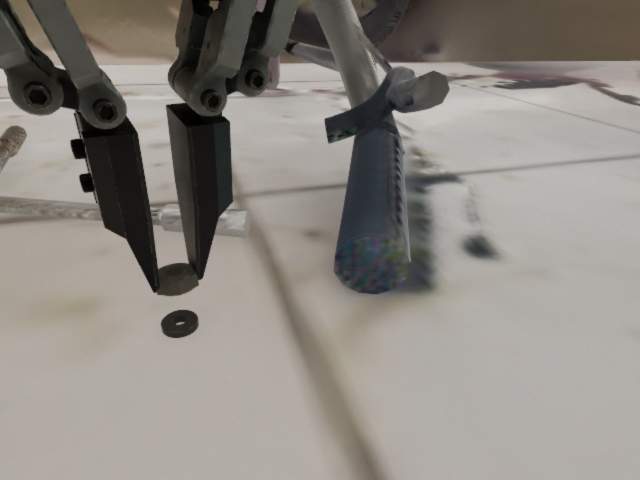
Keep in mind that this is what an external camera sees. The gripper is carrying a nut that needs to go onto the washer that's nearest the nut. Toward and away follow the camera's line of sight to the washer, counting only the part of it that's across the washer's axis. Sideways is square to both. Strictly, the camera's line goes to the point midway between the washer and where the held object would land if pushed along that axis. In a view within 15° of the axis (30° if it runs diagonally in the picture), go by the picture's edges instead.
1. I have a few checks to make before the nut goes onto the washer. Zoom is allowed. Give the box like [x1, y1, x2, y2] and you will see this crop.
[120, 250, 220, 350]
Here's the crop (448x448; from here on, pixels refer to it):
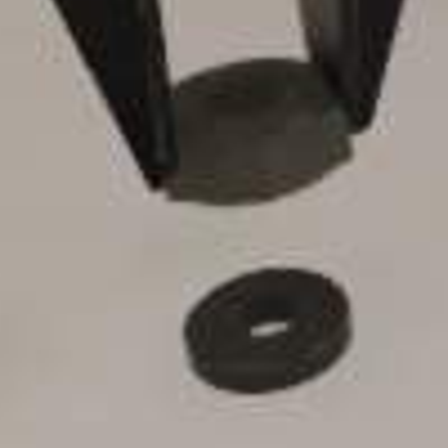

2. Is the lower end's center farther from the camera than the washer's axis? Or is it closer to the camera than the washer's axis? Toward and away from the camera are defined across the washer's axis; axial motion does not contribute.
Farther

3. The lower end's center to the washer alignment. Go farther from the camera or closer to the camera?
Closer

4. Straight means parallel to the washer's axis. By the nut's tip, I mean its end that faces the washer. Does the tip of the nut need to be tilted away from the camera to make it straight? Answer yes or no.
yes

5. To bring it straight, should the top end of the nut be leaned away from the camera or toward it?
Lean it 7 degrees toward the camera.

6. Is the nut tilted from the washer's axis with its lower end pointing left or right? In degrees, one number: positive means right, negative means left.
2
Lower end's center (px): (256, 166)
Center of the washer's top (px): (266, 314)
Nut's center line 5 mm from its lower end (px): (245, 110)
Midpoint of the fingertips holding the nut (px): (252, 157)
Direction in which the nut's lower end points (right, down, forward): [0.04, 0.92, 0.38]
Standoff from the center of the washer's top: 12.4 mm
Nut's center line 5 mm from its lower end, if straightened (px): (248, 114)
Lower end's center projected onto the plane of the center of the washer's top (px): (275, 290)
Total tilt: 7°
